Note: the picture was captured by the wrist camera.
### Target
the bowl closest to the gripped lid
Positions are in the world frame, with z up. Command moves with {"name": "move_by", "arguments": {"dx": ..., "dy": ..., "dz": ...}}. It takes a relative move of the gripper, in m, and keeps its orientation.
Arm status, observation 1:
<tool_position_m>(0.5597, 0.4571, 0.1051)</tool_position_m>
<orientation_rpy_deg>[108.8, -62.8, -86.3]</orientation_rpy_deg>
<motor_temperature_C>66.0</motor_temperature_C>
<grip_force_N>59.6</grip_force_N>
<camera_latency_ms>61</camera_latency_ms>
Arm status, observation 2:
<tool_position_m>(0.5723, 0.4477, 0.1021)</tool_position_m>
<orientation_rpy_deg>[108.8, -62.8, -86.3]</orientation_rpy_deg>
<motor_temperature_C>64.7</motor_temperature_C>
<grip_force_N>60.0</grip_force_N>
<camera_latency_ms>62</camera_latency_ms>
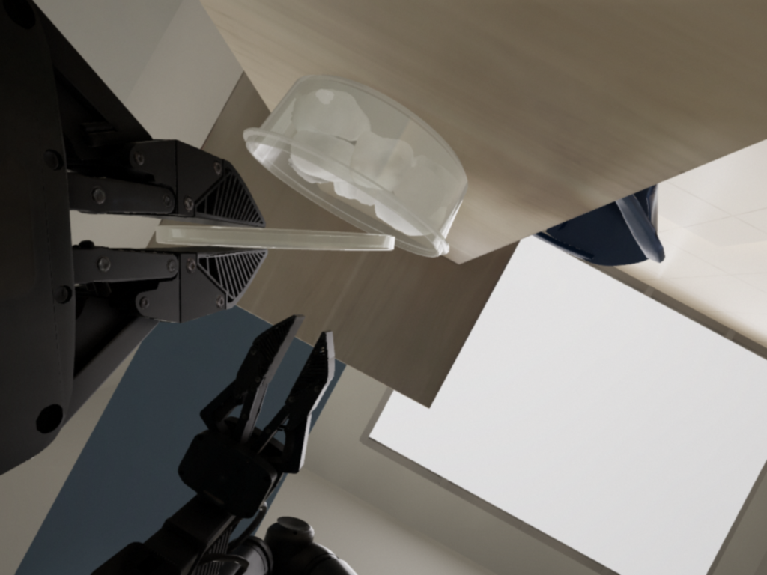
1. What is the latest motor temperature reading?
64.7 C
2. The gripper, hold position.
{"name": "move_by", "arguments": {"dx": 0.0000, "dy": 0.0000, "dz": 0.0000}}
